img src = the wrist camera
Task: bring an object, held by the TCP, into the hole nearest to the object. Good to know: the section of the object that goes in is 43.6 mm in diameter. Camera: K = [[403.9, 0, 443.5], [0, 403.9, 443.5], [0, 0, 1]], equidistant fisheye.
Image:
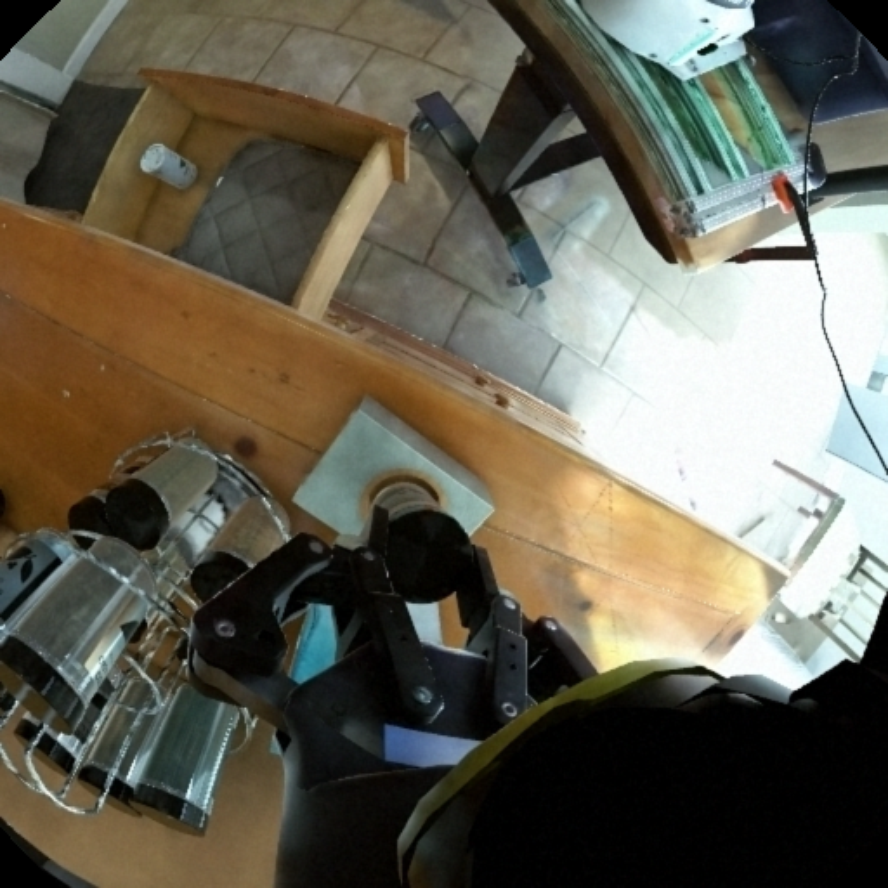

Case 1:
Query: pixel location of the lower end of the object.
(402, 514)
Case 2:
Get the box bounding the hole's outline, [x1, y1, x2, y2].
[366, 475, 440, 540]
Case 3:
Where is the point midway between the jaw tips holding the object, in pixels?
(422, 542)
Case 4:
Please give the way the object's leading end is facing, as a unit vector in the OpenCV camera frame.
[-0.20, -0.05, 0.98]
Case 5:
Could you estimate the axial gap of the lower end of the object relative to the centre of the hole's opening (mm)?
7
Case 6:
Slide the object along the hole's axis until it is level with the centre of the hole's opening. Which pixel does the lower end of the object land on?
(403, 509)
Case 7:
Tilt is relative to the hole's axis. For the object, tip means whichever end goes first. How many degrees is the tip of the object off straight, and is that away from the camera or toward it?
17°, away from the camera
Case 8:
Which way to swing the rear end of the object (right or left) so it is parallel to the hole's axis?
Left
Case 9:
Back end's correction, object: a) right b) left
b
